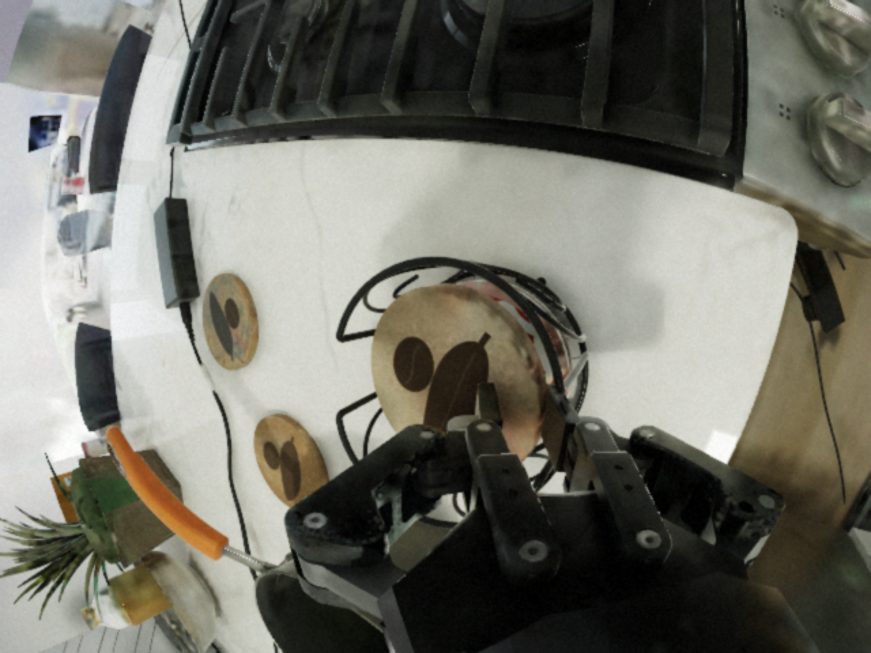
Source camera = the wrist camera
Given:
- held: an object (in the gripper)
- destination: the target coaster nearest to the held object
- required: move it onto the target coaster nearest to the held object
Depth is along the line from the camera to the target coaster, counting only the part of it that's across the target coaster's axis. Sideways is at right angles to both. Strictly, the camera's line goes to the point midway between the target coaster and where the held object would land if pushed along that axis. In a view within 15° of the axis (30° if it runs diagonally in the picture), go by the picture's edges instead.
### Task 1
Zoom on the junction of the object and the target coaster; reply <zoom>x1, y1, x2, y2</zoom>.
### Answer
<zoom>240, 150, 630, 540</zoom>
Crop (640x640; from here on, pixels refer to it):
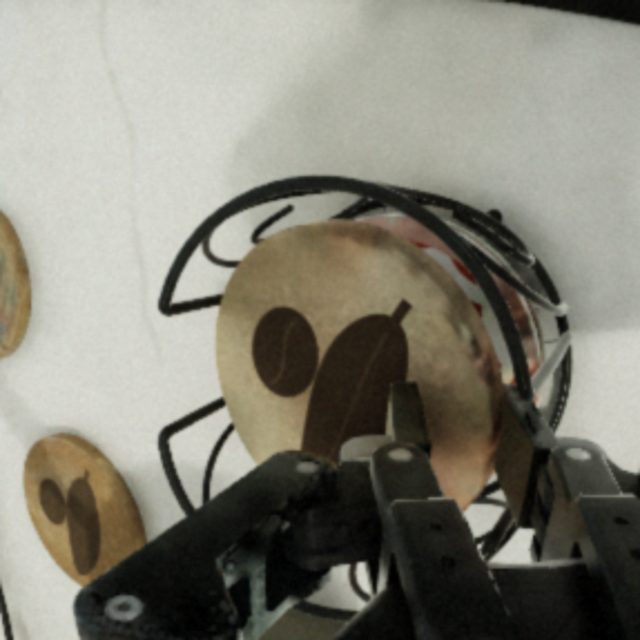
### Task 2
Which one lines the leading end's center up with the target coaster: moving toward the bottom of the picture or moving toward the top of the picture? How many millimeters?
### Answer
Down, 1.0 mm
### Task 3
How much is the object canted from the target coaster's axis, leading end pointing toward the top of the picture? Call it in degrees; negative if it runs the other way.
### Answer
0.0
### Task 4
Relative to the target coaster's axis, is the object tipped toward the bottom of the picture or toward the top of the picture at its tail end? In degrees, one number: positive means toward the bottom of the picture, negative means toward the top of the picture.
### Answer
0.0
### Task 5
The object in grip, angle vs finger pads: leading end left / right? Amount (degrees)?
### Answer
Right, 35.7°
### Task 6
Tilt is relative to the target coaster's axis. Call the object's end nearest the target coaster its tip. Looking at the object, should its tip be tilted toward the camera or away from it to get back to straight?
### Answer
away
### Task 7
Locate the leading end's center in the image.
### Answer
(352, 384)
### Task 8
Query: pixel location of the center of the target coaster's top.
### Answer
(389, 366)
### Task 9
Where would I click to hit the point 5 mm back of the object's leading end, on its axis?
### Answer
(342, 390)
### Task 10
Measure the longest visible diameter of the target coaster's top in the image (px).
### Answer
297 px
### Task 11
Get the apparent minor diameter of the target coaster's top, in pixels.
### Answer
267 px
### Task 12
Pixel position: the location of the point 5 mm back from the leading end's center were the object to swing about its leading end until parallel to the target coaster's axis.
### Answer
(344, 388)
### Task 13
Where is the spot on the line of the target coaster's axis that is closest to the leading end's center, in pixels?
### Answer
(352, 388)
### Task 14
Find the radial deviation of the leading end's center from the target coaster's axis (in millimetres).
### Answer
1.2 mm
